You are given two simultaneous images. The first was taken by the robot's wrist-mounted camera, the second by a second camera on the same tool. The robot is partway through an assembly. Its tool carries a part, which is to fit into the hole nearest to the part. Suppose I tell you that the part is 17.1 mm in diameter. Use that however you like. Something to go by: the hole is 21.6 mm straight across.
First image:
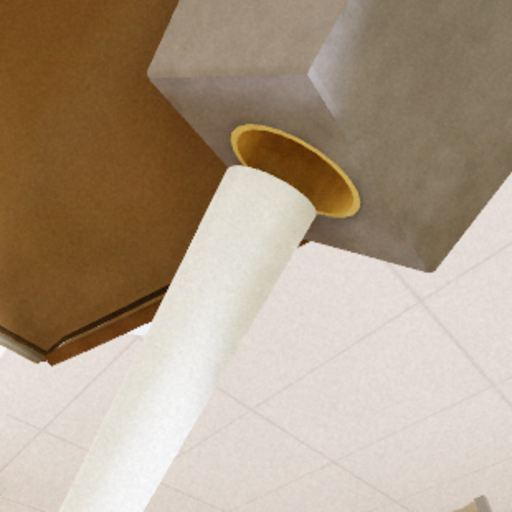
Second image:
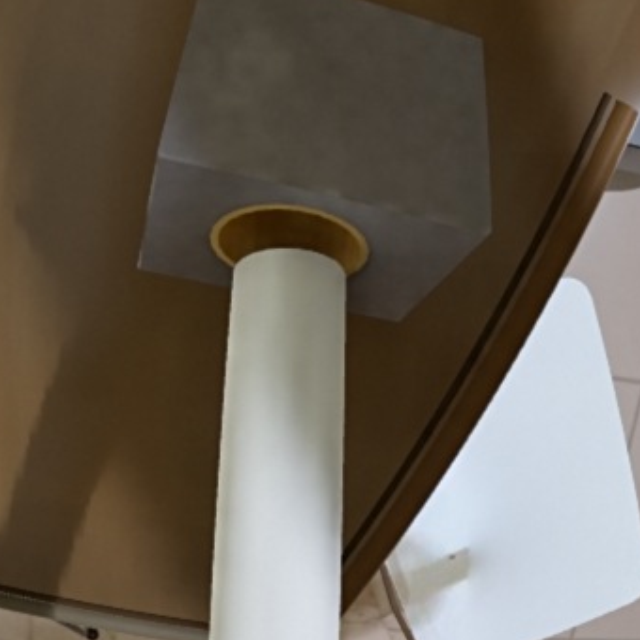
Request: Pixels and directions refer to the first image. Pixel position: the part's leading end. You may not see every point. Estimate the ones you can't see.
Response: (270, 193)
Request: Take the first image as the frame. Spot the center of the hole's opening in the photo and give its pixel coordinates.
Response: (293, 174)
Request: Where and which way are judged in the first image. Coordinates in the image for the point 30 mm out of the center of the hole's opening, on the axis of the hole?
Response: (188, 348)
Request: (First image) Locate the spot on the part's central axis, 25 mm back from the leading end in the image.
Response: (193, 336)
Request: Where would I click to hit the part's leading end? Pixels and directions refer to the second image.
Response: (289, 275)
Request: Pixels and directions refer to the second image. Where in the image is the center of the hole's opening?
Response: (288, 247)
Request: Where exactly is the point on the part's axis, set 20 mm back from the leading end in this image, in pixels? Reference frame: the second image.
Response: (284, 399)
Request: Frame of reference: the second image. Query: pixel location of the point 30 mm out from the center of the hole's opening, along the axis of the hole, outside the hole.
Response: (266, 441)
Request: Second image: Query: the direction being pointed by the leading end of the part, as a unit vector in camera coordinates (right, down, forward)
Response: [0.03, -0.93, 0.38]
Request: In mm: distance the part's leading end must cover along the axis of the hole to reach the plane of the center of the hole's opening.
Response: 2.7 mm
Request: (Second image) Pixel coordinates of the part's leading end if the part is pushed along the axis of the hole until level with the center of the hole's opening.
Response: (291, 260)
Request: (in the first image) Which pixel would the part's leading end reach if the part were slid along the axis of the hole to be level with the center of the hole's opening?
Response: (280, 176)
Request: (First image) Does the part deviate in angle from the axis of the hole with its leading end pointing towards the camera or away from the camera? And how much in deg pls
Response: 1° towards
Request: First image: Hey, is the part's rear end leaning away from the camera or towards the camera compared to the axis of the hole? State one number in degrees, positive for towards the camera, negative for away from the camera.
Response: -1
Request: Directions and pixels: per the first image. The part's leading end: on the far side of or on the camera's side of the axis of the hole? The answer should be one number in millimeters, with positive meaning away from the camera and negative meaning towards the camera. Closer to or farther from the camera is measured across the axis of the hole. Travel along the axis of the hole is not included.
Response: 3.8
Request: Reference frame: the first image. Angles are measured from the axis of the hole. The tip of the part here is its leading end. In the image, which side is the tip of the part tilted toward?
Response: Left
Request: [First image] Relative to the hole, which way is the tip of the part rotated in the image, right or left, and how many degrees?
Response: Left, 3 degrees
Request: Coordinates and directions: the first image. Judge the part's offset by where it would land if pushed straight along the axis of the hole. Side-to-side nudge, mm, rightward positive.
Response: 1.6 mm
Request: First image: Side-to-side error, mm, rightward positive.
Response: -1.6 mm
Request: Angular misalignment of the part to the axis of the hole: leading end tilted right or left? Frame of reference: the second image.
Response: left
